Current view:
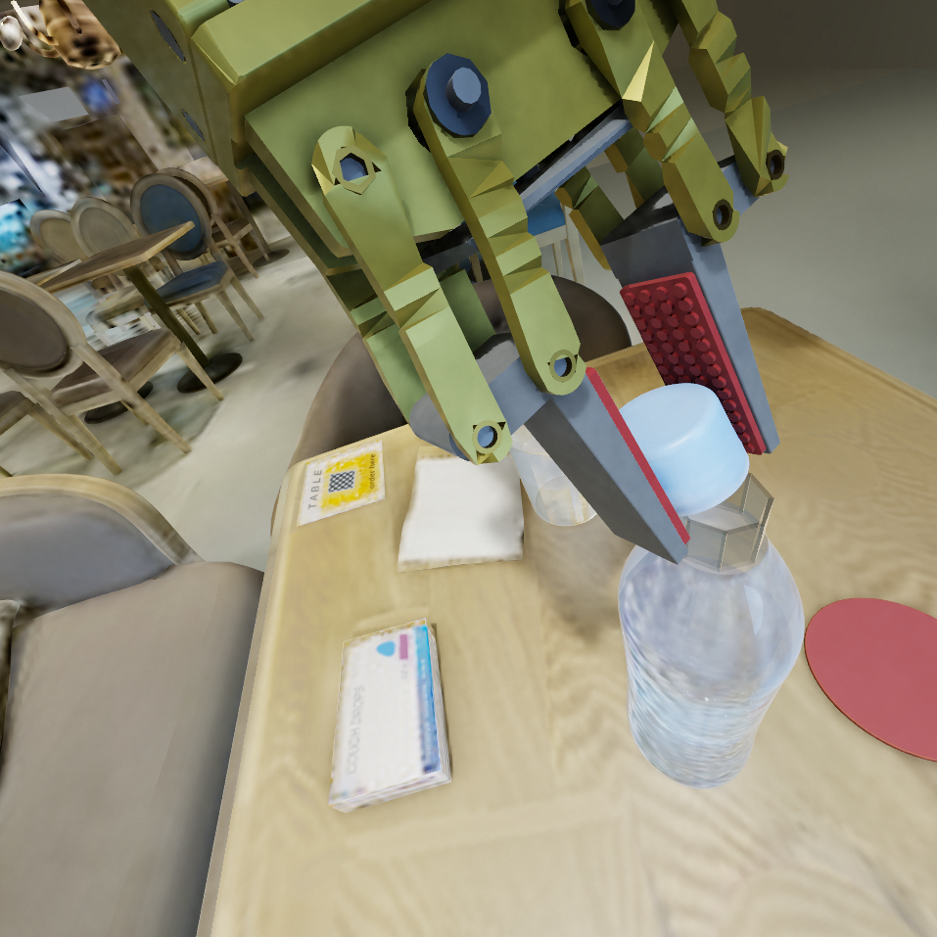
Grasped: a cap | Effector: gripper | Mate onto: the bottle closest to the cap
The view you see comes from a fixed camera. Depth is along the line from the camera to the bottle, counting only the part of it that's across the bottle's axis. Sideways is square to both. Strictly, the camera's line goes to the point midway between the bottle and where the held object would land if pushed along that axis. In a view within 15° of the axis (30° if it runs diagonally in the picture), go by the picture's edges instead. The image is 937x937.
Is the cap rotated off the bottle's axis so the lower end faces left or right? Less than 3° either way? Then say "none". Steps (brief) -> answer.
Lower end at (686, 476)
20 mm back along its center line: (656, 423)
If it were straight, that would be at (690, 423)
The difference has a component of 34.3 px left
At about 4.23 px/mm, that's 34.3 / 4.23 = 8.1 mm
Its rear end leans asin(8.1 / 20) = 24° that way, so its lower end points right
So: Right
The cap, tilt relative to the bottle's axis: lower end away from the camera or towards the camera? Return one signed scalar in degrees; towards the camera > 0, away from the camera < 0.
3
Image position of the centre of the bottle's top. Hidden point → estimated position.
(719, 496)
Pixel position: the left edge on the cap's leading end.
(632, 485)
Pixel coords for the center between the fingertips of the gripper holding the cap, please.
(689, 482)
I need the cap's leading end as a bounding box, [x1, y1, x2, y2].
[631, 438, 750, 519]
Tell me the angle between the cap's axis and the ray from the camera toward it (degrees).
51°
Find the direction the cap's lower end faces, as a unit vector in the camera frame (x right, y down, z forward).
[0.58, 0.74, 0.35]
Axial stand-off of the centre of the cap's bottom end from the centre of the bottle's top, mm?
9.3 mm
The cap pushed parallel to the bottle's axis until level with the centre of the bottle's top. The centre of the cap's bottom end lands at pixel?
(684, 498)
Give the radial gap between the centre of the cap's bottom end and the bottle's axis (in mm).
9.1 mm
